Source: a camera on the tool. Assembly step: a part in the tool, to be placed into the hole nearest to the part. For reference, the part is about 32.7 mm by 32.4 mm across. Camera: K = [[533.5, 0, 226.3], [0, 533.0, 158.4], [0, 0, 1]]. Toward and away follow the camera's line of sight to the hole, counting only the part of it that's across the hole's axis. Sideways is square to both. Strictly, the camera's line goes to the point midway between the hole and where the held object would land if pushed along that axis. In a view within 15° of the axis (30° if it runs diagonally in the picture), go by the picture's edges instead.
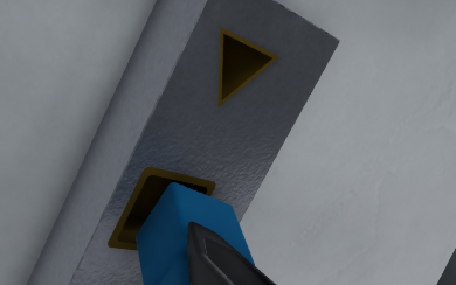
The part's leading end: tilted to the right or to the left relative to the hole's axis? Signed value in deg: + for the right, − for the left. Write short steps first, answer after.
Leading end at [184, 222]
10 mm back along its center line: [188, 236]
If it were straight, that would be at [195, 235]
The difference has a component of 6.3 px to the left
At about 2.4 px/mm, that's 6.3 / 2.4 = 2.6 mm
Its back end leans asin(2.6 / 10) = 15° that way, so its leading end points to the right
Answer: +15
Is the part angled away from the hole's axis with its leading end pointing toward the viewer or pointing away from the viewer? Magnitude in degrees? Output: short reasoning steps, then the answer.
Leading end at [184, 222]
10 mm back along its center line: [188, 236]
If it were straight, that would be at [195, 235]
The difference has a component of 2.8 px toward the viewer
At about 1.59 px/mm, that's 2.8 / 1.59 = 1.8 mm
Its back end leans asin(1.8 / 10) = 10° that way, so its leading end points away from the viewer
Answer: Away, 10°
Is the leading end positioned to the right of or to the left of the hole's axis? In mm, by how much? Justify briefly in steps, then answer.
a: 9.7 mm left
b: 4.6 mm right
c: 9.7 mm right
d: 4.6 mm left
Leading end at [184, 222], hole at [163, 213]
Gap along the axis ≈ 10.6 mm
Pushed straight in, it lands at [173, 209]
Its miss has a component of 10.3 px to the right
Scale that way ≈ 2.25 px/mm
Offset = 10.3 / 2.25 = 4.6 mm
Answer: b
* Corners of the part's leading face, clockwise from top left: [171, 180], [234, 206], [196, 259], [133, 238]
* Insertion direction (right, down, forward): [-0.53, -0.47, 0.71]
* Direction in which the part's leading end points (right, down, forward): [-0.23, -0.50, 0.83]
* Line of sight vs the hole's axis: 44°
